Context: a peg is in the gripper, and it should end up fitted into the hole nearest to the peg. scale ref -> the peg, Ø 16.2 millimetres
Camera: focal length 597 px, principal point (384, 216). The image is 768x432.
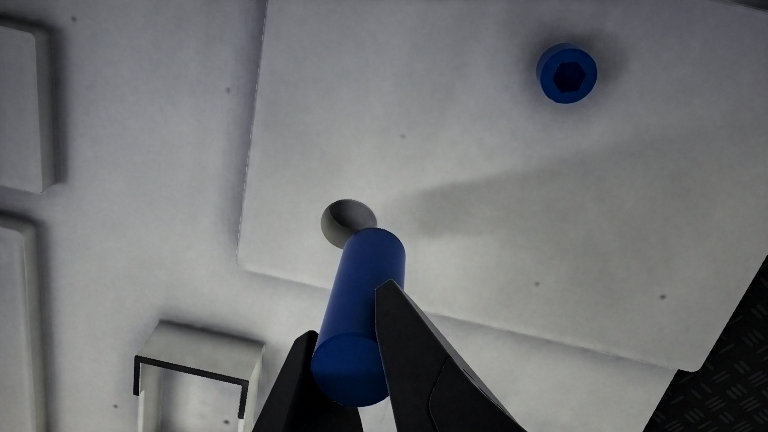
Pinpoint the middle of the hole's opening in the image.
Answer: (348, 225)
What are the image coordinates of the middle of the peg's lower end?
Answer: (374, 255)
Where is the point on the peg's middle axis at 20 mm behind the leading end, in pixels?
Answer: (367, 293)
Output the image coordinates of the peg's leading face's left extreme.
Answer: (343, 248)
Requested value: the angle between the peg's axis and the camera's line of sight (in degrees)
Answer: 25.6 deg
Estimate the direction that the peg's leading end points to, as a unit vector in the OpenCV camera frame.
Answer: [0.06, -0.37, 0.93]
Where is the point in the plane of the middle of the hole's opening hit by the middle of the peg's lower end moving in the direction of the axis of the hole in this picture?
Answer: (382, 216)
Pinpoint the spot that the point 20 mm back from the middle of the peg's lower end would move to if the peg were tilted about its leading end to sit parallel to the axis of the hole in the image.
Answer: (365, 299)
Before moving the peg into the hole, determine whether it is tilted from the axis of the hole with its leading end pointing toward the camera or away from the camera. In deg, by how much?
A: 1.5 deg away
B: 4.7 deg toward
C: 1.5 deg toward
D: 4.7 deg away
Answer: D
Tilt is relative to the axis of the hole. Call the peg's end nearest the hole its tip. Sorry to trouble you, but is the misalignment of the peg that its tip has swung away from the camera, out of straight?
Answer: Yes
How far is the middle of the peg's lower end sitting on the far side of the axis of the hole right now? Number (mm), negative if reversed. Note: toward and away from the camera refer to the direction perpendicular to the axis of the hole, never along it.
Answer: -6
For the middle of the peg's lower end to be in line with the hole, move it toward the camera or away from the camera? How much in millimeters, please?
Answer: away, 6 mm
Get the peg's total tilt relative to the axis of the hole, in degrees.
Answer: 4.7 deg
